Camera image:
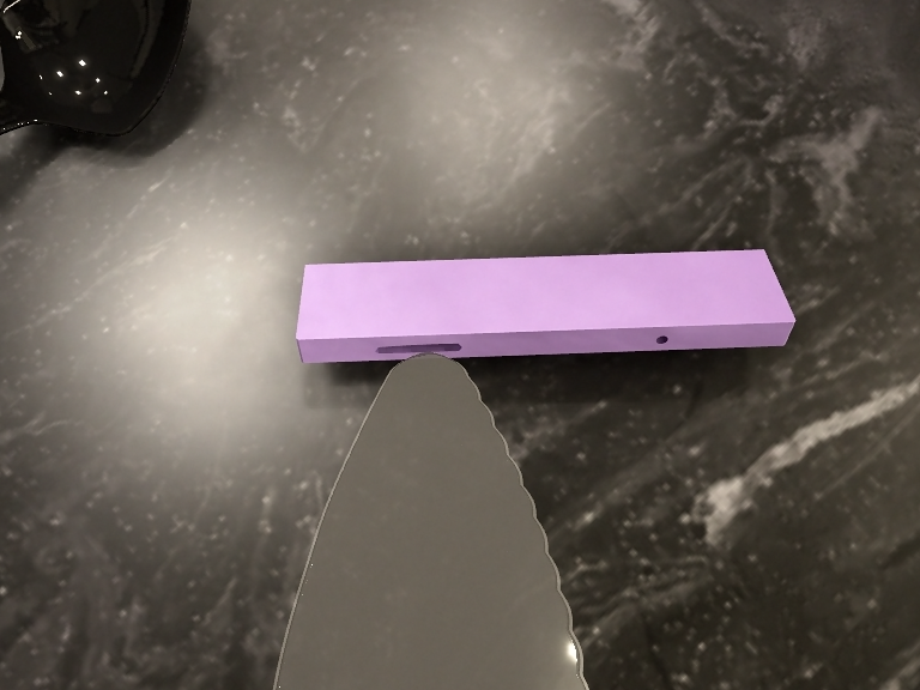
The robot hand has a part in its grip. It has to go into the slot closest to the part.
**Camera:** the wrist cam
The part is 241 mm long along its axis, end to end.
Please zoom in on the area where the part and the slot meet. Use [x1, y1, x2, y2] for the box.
[190, 260, 620, 690]
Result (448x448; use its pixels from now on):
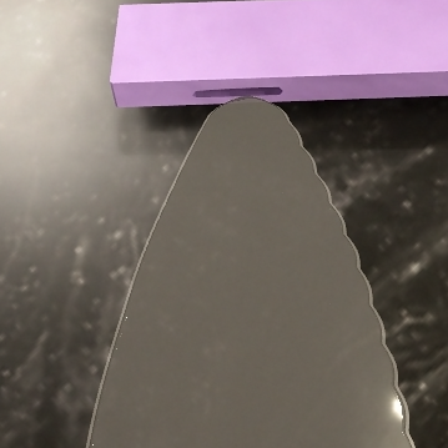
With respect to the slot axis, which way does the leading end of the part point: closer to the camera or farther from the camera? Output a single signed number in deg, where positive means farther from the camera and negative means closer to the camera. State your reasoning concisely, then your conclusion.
Leading end at x=246, y=95
50 mm back along its center line: x=248, y=272
If it were straight, that would be at x=250, y=271
The difference has a component of 1.0 px farther from the camera
At about 2.35 px/mm, that's 1.0 / 2.35 = 0.4 mm
Its tail end leans asin(0.4 / 50) = 0° that way
Answer: 0
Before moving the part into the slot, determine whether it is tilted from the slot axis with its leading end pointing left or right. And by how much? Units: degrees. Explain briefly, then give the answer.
Leading end at x=246, y=95
50 mm back along its center line: x=248, y=272
If it were straight, that would be at x=250, y=271
The difference has a component of 1.6 px left
At about 4.7 px/mm, that's 1.6 / 4.7 = 0.3 mm
Its tail end leans asin(0.3 / 50) = 0° that way
Answer: 0 degrees
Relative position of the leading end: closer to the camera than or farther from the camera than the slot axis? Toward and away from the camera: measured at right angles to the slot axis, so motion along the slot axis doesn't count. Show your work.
Leading end at x=246, y=95, slot at x=237, y=92
Gap along the axis ≈ 8.7 mm
Pushed straight in, it lands at x=246, y=70
Its miss has a component of 21.7 px closer to the camera
Scale that way ≈ 2.55 px/mm
Offset = 21.7 / 2.55 = 8.5 mm
Answer: Closer
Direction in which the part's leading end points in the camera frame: [-0.04, -0.75, 0.66]
